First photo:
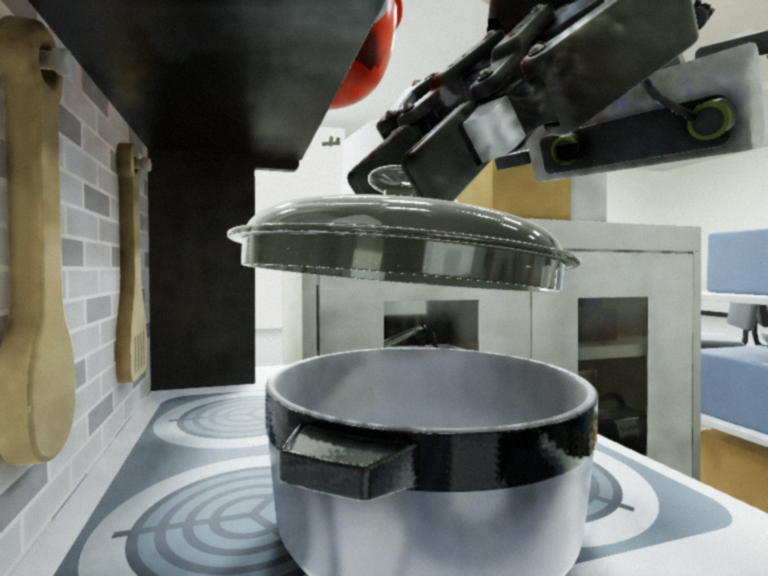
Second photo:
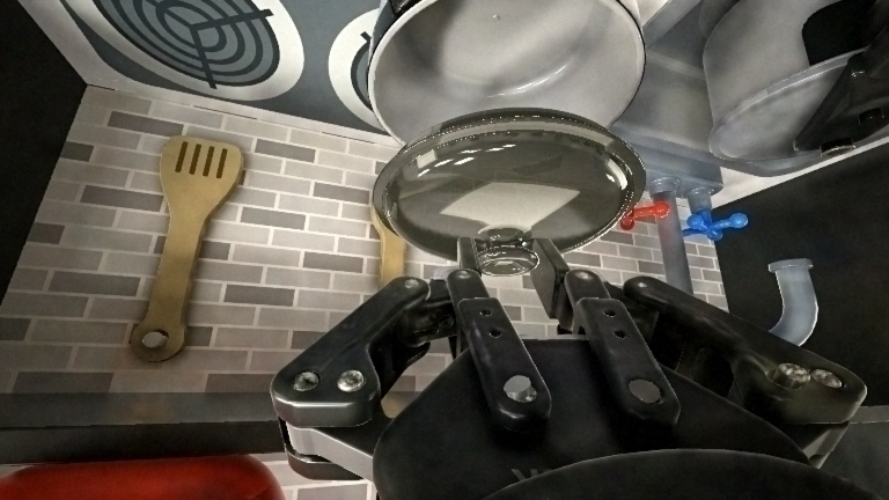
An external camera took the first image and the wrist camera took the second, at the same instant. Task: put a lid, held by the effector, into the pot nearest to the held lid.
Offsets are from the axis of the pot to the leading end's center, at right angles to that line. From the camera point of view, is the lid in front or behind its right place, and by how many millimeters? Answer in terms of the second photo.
Behind, 16.0 mm
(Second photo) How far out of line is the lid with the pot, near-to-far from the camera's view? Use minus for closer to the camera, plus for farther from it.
+16.0 mm
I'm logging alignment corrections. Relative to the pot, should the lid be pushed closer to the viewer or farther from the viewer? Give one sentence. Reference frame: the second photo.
It should be pushed closer to the viewer.
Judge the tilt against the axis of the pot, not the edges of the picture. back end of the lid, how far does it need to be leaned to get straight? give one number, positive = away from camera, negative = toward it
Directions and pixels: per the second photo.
+5°
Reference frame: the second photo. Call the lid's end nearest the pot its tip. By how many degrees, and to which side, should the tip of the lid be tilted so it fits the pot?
2° to the right
